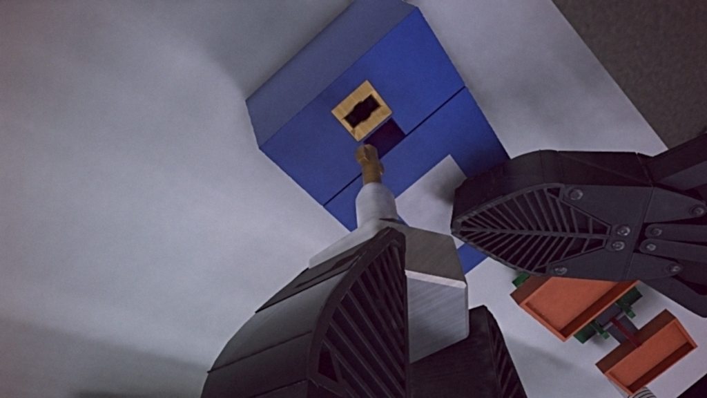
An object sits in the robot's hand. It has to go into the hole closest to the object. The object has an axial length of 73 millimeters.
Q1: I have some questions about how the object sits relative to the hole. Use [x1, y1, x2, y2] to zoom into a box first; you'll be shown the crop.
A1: [270, 60, 460, 250]
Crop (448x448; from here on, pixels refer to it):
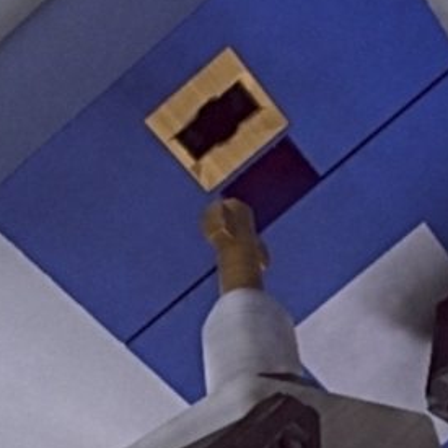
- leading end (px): (230, 206)
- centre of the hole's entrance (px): (218, 122)
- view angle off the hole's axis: 28 deg
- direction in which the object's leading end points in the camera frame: [-0.05, -0.65, 0.76]
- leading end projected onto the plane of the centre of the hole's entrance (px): (196, 159)
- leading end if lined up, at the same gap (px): (255, 166)
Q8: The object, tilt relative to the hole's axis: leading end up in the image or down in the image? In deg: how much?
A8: up, 8 deg
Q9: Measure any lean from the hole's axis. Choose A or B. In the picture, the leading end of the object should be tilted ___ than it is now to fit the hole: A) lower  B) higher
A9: A
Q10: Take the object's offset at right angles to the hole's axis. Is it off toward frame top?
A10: No
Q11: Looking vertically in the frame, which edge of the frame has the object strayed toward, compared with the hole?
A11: The bottom edge
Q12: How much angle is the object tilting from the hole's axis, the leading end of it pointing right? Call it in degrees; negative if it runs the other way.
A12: 14
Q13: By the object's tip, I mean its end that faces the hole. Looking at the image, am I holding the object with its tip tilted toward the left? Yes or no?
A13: No
